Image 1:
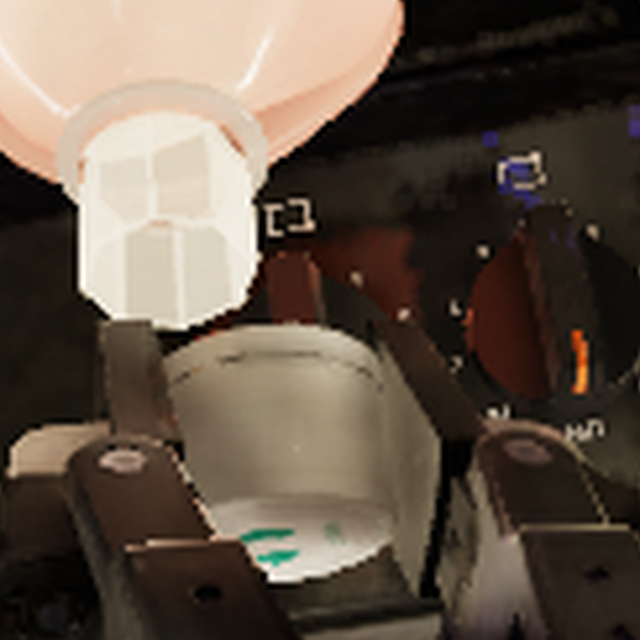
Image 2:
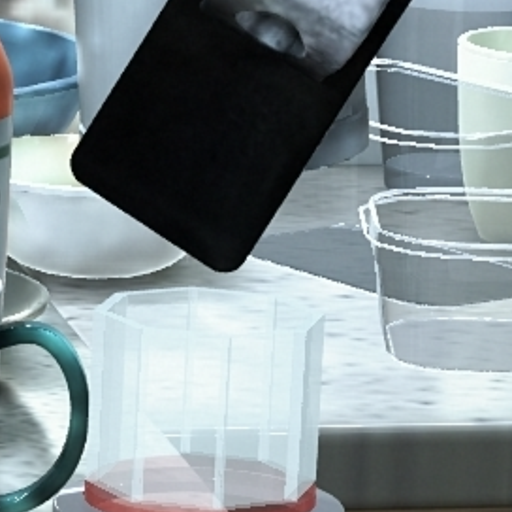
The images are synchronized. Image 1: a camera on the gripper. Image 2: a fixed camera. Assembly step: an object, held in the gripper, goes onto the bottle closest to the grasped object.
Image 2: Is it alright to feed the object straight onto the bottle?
No. Tilt the object's tail end 6° to the right, pivoting on its leading end. Move the object 1 mm to the left and 12 mm away from the viewer. Then push it straight on.
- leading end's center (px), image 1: [263, 383]
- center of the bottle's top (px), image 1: [167, 275]
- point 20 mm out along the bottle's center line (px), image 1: [172, 390]
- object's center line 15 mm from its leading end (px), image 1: [274, 485]
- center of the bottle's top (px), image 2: [210, 310]
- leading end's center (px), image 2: [226, 154]
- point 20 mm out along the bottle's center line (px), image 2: [217, 134]
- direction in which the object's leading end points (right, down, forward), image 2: [0.06, 0.96, 0.26]
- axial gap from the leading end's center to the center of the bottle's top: 20 mm
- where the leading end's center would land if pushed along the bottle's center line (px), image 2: [218, 335]
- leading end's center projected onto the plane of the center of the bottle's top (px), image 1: [251, 266]
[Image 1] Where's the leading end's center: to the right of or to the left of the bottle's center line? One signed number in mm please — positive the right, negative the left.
12
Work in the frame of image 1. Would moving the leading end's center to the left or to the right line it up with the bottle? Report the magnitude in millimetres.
12 mm left
